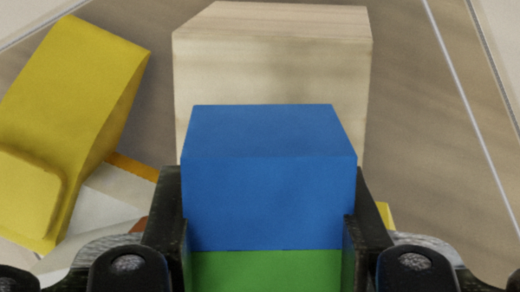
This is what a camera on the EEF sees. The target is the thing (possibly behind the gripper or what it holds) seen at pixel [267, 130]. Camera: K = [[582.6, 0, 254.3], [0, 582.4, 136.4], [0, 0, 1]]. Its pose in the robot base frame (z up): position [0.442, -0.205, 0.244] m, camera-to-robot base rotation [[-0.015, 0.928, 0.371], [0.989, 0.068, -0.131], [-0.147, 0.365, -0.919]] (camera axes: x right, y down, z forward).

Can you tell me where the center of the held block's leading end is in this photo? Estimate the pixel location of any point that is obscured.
(262, 183)
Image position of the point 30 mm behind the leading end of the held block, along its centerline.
(268, 249)
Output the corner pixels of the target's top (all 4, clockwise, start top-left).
(169, 30), (374, 39), (358, 222), (177, 207)
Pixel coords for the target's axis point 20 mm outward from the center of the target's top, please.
(256, 161)
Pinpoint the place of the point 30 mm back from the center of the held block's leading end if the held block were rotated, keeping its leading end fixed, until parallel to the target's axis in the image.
(241, 250)
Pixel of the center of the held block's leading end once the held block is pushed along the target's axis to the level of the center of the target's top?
(270, 156)
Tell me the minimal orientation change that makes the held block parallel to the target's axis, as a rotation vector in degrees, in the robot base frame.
[10, 1, 0]
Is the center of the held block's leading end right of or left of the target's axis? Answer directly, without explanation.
Right
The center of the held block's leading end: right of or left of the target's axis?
Right
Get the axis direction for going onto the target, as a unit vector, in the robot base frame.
[0.00, 0.00, -1.00]
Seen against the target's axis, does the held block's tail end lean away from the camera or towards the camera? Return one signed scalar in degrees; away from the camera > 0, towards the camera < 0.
-3.9
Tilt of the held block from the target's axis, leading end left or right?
Left
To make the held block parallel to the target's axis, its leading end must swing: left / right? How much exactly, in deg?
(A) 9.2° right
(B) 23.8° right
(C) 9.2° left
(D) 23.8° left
A
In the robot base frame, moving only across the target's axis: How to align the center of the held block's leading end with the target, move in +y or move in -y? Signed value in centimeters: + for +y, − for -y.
-0.10
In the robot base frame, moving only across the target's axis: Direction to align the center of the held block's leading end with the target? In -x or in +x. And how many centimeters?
-x, 0.73 cm
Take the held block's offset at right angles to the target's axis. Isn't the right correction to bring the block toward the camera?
Yes
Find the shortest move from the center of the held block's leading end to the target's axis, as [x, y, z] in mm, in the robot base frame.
[-7.3, -1.0, 0.0]
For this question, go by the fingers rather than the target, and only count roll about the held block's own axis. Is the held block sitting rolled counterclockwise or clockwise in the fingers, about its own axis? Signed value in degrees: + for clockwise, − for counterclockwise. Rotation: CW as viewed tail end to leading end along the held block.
-0.4
